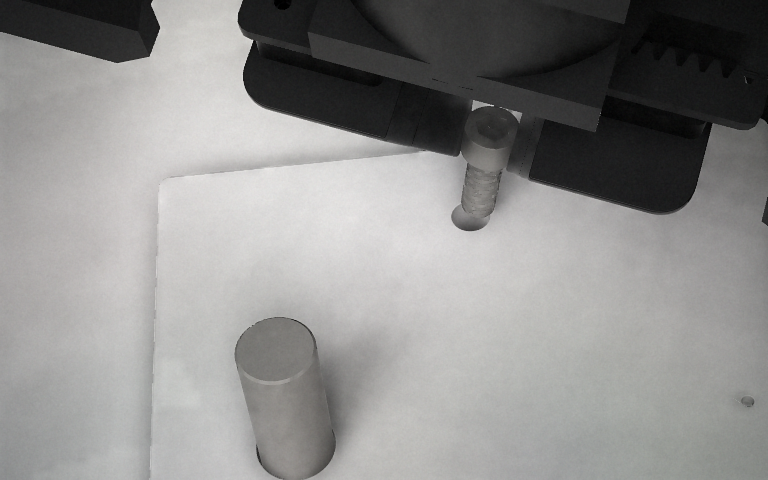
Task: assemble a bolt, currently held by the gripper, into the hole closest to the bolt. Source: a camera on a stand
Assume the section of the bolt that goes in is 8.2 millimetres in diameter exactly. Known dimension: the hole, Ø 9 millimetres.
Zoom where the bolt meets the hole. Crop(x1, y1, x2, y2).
crop(410, 90, 560, 240)
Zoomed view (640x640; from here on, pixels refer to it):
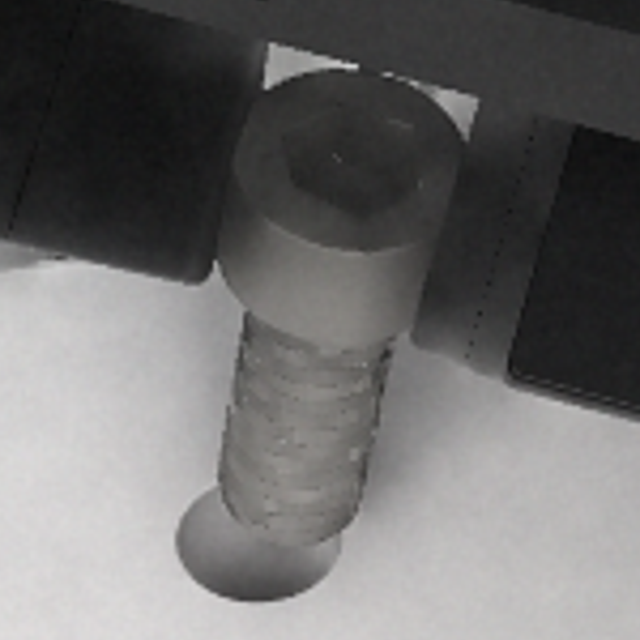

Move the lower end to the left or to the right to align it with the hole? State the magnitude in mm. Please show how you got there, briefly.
Lower end at (289, 487), hole at (259, 537)
Gap along the axis ≈ 0.6 mm
Pushed straight in, it lands at (289, 494)
Its miss has a component of 32.3 px to the right
Scale that way ≈ 18.03 px/mm
Offset = 32.3 / 18.03 = 1.8 mm
So: Left, 1.8 mm

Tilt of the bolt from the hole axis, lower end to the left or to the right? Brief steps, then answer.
Lower end at (289, 487)
20 mm back along its center line: (332, 257)
If it were straight, that would be at (279, 243)
The difference has a component of 52.0 px to the right
At about 18.83 px/mm, that's 52.0 / 18.83 = 2.8 mm
Its rear end leans asin(2.8 / 20) = 8° that way, so its lower end points to the left
So: Left

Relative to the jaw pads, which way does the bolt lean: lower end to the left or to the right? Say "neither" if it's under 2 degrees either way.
neither

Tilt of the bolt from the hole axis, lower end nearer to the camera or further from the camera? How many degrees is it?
Further, 3 degrees

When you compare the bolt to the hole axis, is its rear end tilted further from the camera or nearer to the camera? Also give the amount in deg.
Nearer, 3 degrees

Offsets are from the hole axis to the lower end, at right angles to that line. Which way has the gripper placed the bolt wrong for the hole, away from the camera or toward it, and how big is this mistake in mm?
Away from the camera, 3.0 mm.
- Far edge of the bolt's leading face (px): (287, 428)
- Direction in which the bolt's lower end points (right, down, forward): [-0.07, 0.59, 0.80]
